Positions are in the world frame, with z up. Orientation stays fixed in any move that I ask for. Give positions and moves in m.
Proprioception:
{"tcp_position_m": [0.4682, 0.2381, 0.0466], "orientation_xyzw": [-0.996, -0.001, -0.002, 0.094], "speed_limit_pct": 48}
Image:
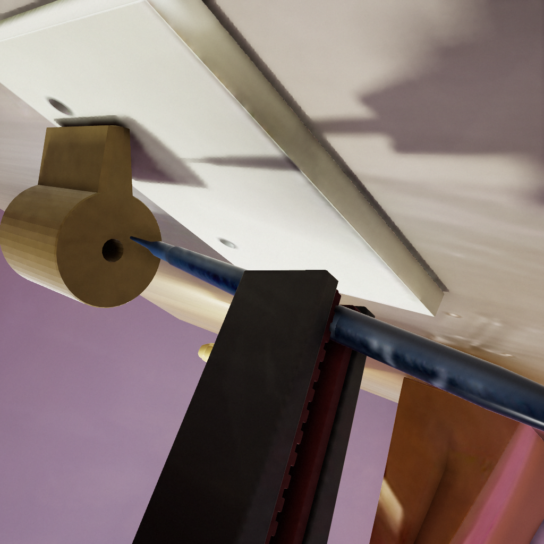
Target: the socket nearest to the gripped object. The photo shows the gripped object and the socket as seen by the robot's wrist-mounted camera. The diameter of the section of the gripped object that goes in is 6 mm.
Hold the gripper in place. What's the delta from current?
[0.0000, 0.0000, 0.0000]

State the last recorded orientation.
[-0.996, -0.001, -0.002, 0.094]
